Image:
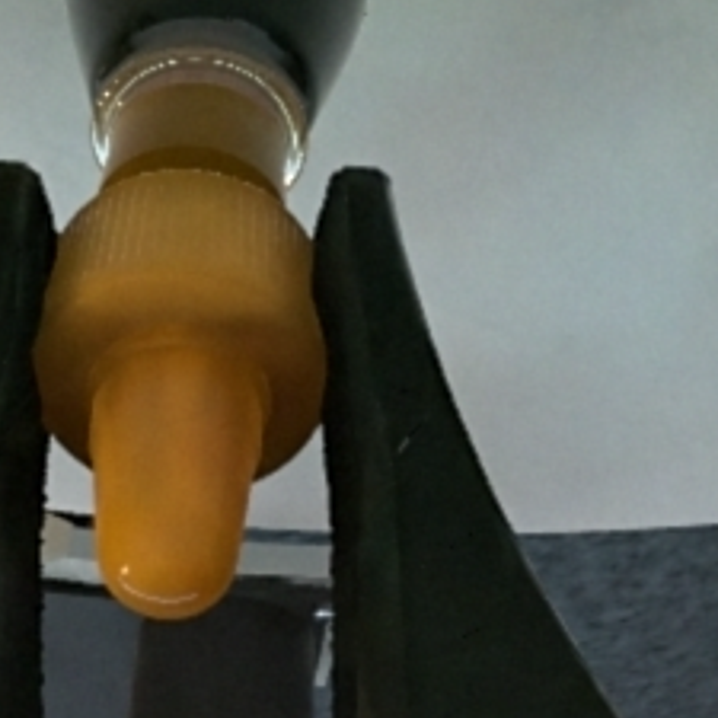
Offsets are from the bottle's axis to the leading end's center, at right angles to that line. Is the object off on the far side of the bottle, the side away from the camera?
No
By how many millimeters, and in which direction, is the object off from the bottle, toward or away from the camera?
6 mm toward the camera
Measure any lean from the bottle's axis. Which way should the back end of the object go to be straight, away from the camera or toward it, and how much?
Away from the camera, 10 degrees.
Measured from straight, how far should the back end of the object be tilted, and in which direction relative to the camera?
10°, away from the camera
